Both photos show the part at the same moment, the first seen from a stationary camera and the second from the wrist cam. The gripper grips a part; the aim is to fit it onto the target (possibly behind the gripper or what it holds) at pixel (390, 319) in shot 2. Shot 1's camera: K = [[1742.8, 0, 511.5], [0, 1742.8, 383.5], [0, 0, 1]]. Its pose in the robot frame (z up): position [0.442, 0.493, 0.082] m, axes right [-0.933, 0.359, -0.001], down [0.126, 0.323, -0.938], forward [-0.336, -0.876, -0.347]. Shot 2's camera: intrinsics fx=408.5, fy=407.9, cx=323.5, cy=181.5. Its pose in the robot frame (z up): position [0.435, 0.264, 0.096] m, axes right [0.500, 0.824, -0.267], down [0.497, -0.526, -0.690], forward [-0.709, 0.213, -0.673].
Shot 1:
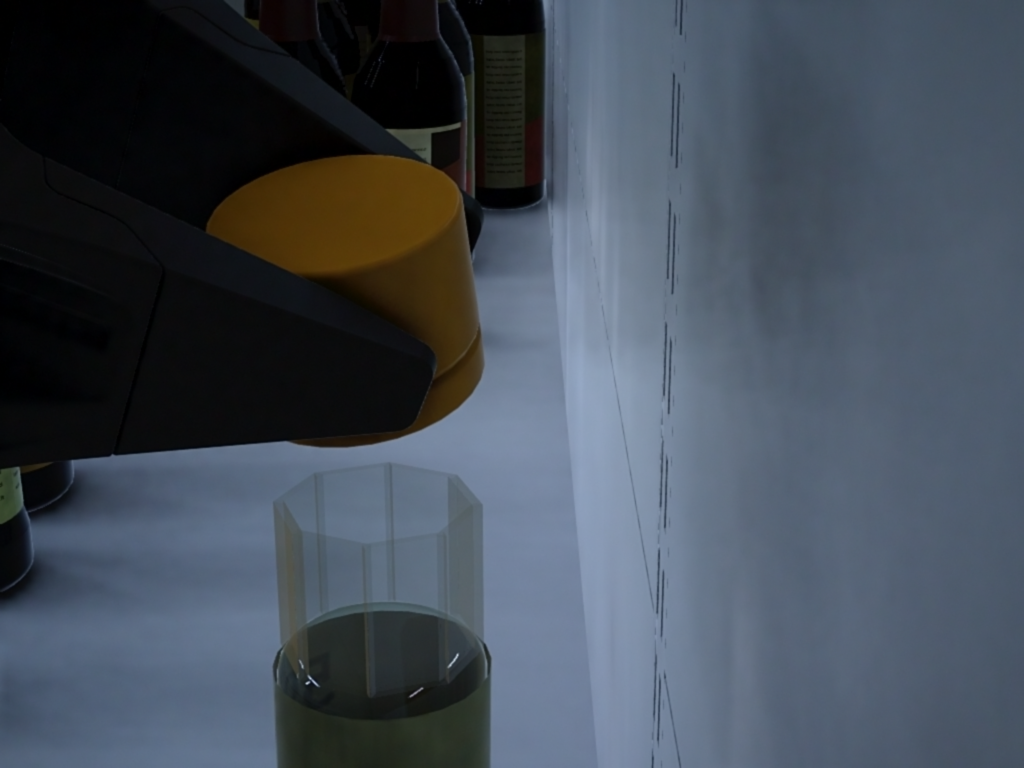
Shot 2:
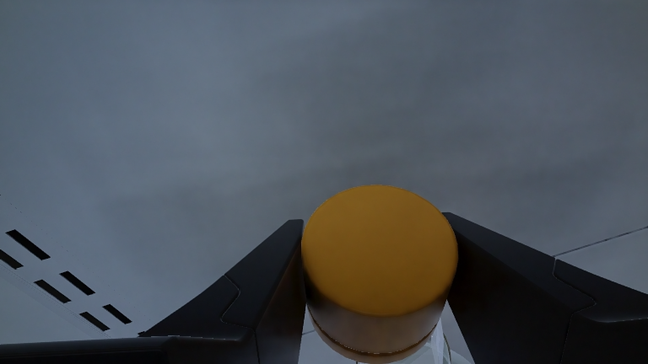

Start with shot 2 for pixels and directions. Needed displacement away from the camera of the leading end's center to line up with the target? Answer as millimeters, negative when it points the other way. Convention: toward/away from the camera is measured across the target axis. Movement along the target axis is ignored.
1.7

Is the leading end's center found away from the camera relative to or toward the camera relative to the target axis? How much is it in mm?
toward, 1.7 mm

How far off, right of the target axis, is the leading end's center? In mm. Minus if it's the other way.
-2.6

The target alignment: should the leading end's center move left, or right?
right

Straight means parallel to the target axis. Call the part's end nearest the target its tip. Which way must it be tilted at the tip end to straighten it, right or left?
right

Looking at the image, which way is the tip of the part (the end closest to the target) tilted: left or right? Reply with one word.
left

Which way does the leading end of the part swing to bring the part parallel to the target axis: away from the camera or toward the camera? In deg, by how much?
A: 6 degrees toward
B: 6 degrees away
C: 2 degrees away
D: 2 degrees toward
A
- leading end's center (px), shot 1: (361, 377)
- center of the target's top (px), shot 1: (376, 503)
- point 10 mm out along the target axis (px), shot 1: (374, 435)
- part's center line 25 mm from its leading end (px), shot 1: (331, 212)
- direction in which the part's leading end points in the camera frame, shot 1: [0.10, 0.84, 0.54]
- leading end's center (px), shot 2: (372, 297)
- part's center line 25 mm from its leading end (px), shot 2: (378, 242)
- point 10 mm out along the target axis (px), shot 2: (384, 302)
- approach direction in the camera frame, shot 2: [0.27, 0.69, 0.67]
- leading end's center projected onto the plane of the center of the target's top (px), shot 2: (383, 327)
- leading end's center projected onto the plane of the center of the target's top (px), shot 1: (365, 495)

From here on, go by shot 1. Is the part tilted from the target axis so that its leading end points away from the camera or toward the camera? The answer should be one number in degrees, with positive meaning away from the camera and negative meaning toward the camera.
12

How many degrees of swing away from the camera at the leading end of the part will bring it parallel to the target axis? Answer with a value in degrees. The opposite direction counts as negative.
-12
